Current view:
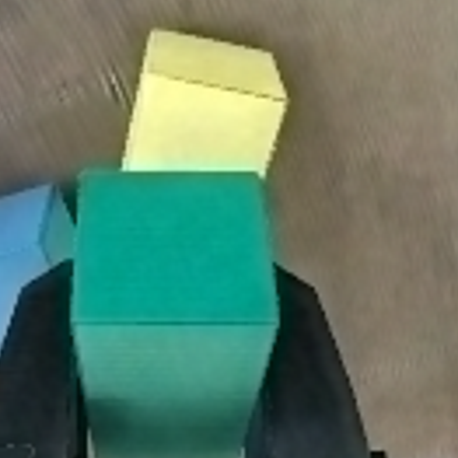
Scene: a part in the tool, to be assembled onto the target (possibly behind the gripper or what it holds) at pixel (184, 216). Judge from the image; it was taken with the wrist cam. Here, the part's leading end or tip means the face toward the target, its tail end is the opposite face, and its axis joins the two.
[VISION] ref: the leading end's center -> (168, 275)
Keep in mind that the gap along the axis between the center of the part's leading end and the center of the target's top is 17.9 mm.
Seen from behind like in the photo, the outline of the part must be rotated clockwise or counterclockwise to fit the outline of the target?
clockwise
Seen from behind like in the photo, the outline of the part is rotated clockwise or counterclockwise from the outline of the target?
counterclockwise
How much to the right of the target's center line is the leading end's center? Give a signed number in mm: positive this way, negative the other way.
-3.7
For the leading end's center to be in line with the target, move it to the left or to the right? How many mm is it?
right, 3.7 mm
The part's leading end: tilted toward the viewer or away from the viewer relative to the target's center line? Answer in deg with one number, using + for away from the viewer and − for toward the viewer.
-19
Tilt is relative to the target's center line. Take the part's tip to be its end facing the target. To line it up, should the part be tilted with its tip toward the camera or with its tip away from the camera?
Tilt it 19° with its tip away from the camera.
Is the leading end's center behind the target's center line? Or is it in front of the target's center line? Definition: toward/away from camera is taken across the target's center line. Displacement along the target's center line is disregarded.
behind
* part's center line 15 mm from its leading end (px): (168, 343)
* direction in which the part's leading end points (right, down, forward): [0.02, -0.82, 0.57]
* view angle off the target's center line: 32 degrees
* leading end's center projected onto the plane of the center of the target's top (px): (167, 225)
